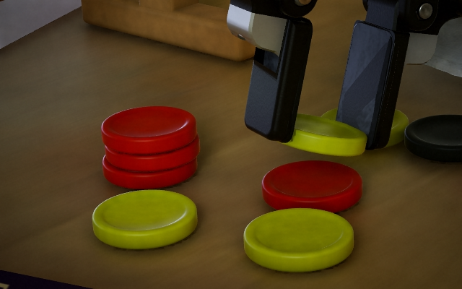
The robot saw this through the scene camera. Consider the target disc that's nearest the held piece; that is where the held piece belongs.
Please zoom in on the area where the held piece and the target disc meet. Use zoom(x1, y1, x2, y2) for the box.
zoom(240, 69, 460, 289)
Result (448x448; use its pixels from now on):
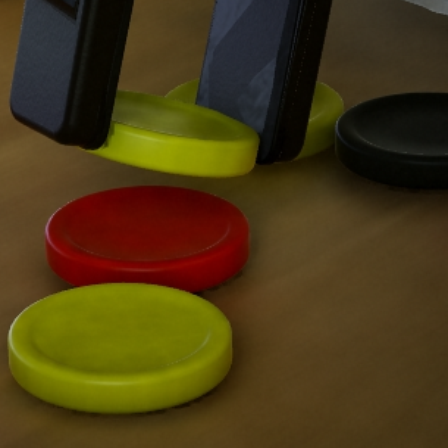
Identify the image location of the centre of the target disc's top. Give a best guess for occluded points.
(147, 223)
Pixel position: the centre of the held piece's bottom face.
(151, 149)
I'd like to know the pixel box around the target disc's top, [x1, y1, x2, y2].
[45, 183, 248, 266]
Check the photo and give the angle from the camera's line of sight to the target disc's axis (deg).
66°
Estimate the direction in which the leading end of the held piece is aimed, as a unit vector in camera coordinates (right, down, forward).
[-0.18, 0.96, 0.22]
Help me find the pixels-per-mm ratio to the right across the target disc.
6.5
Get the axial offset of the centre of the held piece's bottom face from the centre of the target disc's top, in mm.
12.2 mm
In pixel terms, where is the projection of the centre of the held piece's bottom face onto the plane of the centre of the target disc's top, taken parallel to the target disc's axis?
(153, 222)
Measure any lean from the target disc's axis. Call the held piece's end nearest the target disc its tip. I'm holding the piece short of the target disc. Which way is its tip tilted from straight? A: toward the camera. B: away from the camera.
A
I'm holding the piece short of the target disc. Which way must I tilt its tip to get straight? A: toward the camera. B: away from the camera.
B
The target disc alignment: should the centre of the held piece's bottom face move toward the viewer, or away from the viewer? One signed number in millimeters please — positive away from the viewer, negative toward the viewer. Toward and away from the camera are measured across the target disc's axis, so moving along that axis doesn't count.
-0.2
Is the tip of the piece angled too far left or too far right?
Too far left
